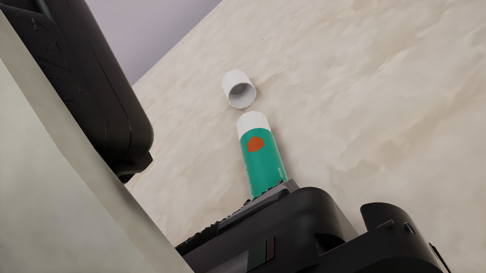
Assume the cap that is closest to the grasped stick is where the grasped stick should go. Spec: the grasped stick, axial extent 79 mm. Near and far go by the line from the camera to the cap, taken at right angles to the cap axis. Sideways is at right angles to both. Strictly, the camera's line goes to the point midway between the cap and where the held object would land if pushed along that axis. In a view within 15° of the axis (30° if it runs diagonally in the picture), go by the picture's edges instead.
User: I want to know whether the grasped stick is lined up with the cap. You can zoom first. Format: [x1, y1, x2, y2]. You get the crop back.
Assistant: [170, 70, 330, 230]
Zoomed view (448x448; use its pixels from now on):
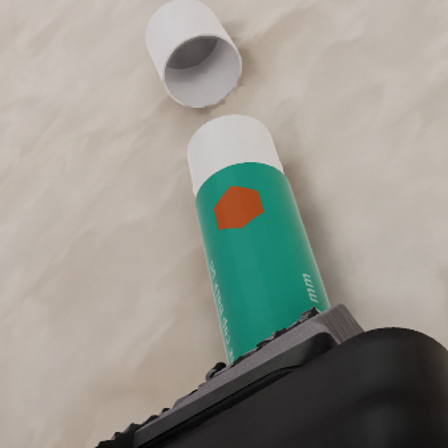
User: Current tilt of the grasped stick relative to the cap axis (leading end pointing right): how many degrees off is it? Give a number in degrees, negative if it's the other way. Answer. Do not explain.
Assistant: 8
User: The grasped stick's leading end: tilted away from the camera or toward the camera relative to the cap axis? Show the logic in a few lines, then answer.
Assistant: If it were straight, the grasped stick would be seen about 35° from end-on
It's seen about 40° from end-on
Its rear end leans 40 - 35 = 5° away from the camera, so its leading end points toward the camera
Final answer: Toward
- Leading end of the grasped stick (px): x=229, y=148
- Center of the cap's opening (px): x=202, y=71
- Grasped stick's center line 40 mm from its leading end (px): x=268, y=291
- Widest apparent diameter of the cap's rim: 78 px
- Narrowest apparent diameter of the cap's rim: 66 px
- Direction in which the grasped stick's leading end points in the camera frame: [-0.15, -0.66, 0.74]
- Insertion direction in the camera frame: [-0.24, -0.54, 0.81]
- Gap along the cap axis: 34.4 mm
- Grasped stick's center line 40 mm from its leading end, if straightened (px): x=291, y=266
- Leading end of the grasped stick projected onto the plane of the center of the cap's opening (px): x=190, y=73
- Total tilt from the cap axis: 9°
